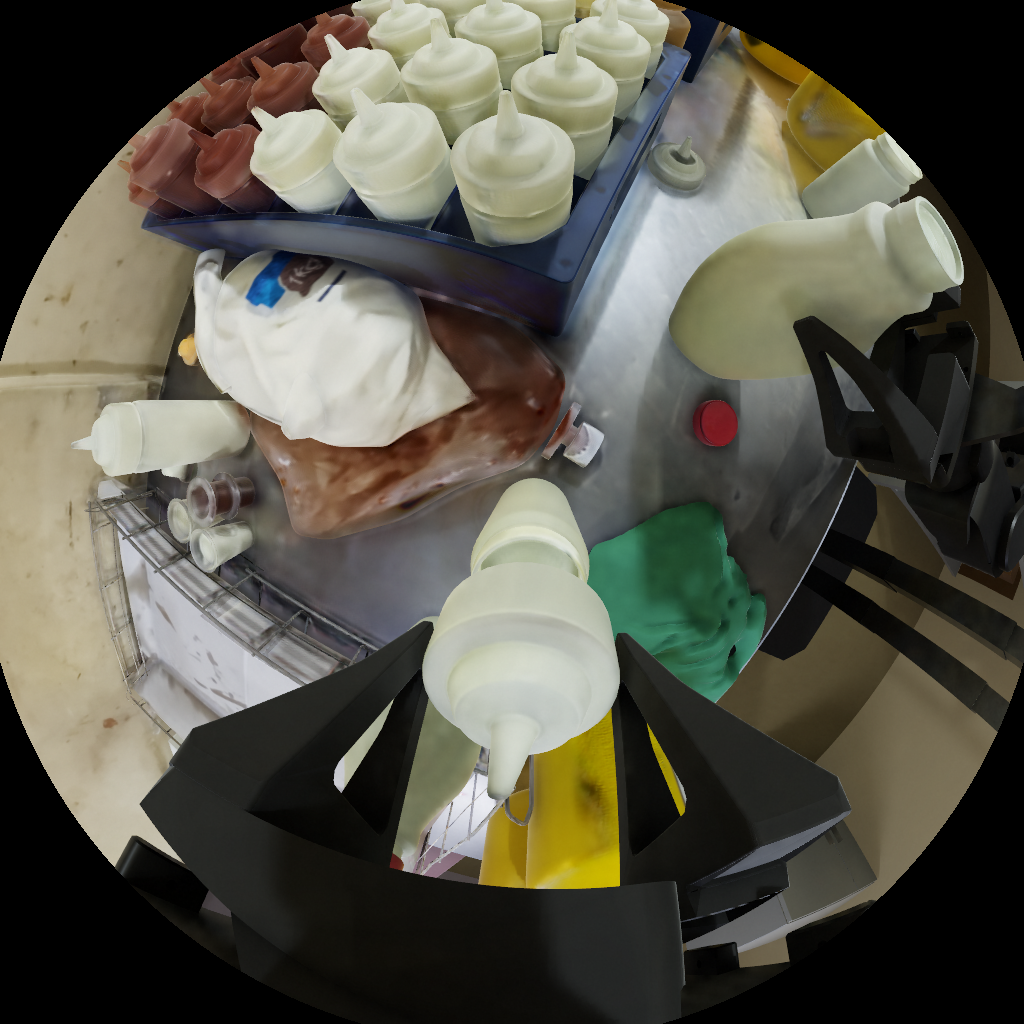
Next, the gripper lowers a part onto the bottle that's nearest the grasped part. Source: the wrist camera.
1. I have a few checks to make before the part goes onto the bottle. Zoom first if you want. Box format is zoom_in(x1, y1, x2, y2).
zoom_in(280, 470, 700, 890)
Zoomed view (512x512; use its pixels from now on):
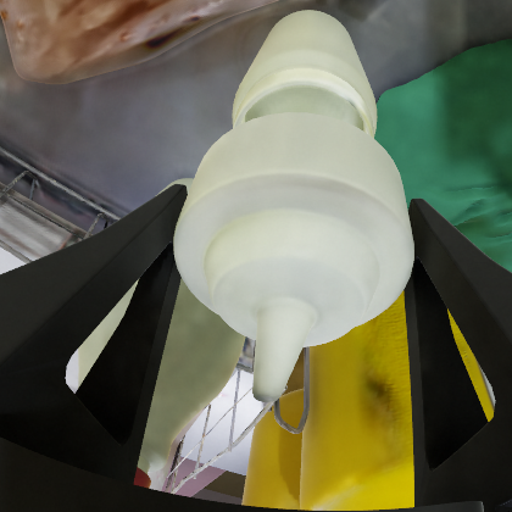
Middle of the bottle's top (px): (302, 149)
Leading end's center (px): (298, 204)
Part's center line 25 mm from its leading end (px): (291, 275)
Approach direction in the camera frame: [0.07, -0.21, 0.97]
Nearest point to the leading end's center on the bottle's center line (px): (297, 213)
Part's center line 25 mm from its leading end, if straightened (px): (293, 265)
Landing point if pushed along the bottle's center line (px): (302, 142)
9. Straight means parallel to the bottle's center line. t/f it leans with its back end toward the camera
false
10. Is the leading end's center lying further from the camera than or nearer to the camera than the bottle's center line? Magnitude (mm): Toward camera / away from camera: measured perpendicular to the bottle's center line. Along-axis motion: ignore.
2.8 mm nearer
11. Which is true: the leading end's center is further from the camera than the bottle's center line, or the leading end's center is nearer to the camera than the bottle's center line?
Nearer
